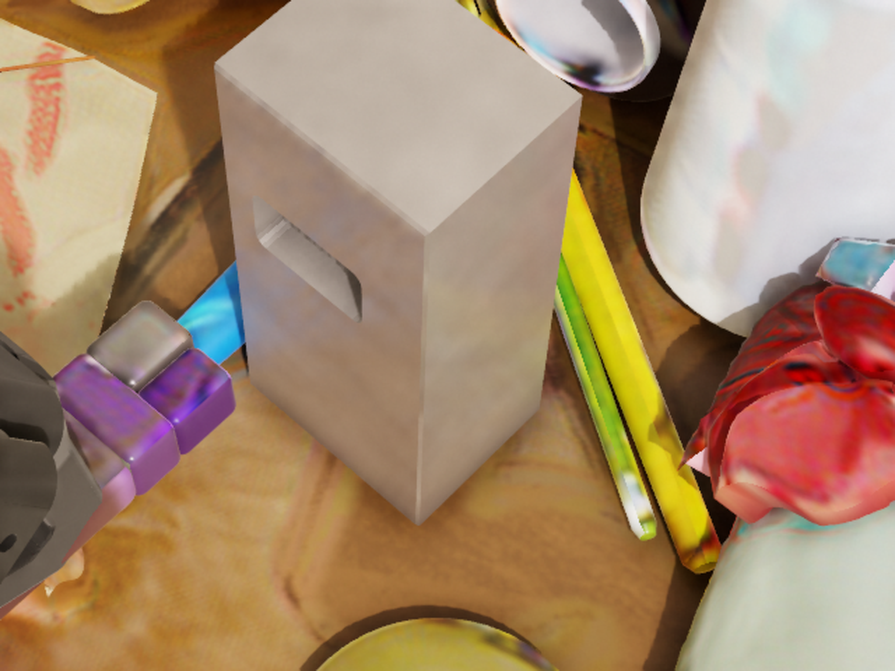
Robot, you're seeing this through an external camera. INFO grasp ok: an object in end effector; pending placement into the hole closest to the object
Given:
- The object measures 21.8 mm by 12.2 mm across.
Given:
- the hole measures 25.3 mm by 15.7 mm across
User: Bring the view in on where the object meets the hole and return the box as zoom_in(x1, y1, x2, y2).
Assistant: zoom_in(10, 100, 500, 590)
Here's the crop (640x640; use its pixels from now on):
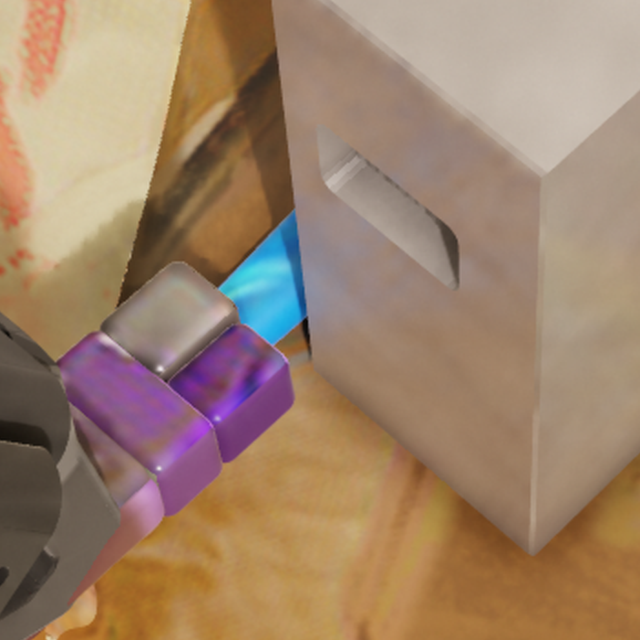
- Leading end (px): (241, 324)
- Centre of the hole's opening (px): (387, 207)
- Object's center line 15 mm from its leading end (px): (153, 402)
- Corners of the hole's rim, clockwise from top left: (315, 117), (458, 234), (459, 297), (321, 183)
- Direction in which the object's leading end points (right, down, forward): [0.67, -0.63, 0.39]
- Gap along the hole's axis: 25.9 mm
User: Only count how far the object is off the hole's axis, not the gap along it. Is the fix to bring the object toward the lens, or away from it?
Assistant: Away from the lens, 2.9 mm.
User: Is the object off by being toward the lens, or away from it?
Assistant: Toward the lens, 2.9 mm.
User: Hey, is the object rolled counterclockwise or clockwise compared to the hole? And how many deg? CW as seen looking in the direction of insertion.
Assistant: 3 deg counterclockwise
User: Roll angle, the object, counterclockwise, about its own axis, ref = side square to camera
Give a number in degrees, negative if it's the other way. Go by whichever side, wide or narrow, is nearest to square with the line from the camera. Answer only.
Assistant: 28
